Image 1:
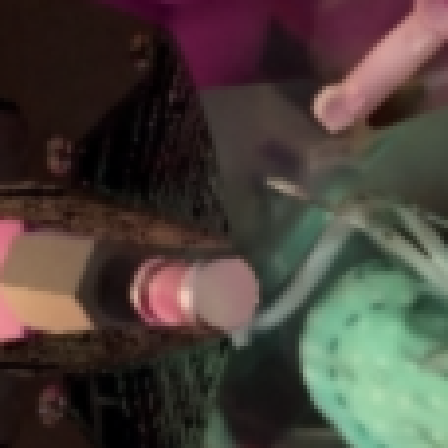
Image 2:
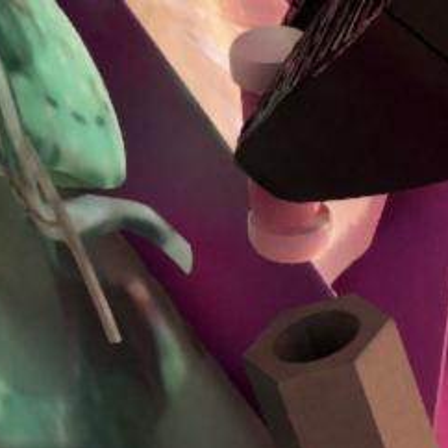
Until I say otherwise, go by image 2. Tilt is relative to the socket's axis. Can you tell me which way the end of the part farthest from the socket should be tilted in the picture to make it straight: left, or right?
Left
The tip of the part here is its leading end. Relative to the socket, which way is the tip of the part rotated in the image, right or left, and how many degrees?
Left, 15 degrees
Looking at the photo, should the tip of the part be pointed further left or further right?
It should be pointed further right.
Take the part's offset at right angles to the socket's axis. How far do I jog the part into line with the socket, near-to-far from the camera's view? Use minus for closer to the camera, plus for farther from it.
+1.1 mm
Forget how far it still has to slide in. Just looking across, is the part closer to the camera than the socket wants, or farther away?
closer
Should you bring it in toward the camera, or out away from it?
Out away from it
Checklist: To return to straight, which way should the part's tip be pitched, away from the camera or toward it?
The tip should be pitched 6° toward the camera.
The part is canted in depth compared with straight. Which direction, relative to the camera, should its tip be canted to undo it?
Toward the camera
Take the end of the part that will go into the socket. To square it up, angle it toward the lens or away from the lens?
Toward the lens
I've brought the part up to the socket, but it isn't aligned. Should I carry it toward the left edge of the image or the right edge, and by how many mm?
The left edge, 1.4 mm
